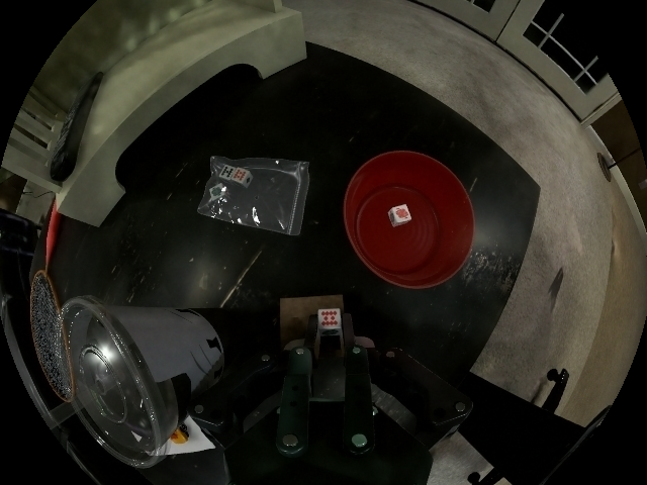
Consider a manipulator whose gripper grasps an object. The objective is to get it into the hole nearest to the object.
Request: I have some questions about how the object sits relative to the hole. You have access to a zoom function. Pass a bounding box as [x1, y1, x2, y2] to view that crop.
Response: [270, 280, 380, 390]
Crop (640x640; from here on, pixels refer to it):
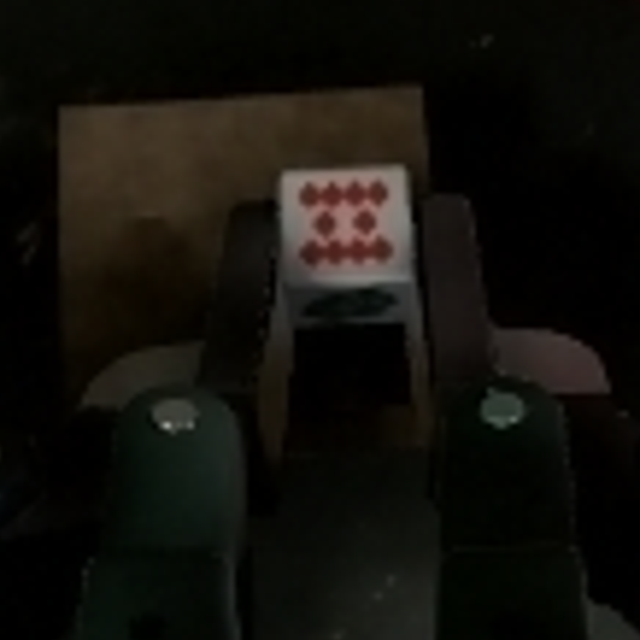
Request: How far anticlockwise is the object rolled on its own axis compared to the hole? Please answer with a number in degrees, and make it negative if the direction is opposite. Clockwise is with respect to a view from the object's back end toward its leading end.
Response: -1.4
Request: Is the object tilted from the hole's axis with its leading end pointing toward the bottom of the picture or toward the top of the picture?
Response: Down
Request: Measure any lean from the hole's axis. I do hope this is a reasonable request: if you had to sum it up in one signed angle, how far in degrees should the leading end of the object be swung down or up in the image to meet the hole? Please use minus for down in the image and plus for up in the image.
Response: +14.1°
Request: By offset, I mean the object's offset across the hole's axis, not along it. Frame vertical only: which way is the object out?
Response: Toward the top
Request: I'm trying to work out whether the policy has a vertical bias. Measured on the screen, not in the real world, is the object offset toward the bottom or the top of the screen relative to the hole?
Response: Top
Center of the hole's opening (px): [343, 345]
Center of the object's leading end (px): [348, 270]
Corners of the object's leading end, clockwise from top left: [285, 217], [405, 212], [413, 323], [288, 329]
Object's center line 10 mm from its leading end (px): [346, 241]
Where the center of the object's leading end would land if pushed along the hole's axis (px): [348, 273]
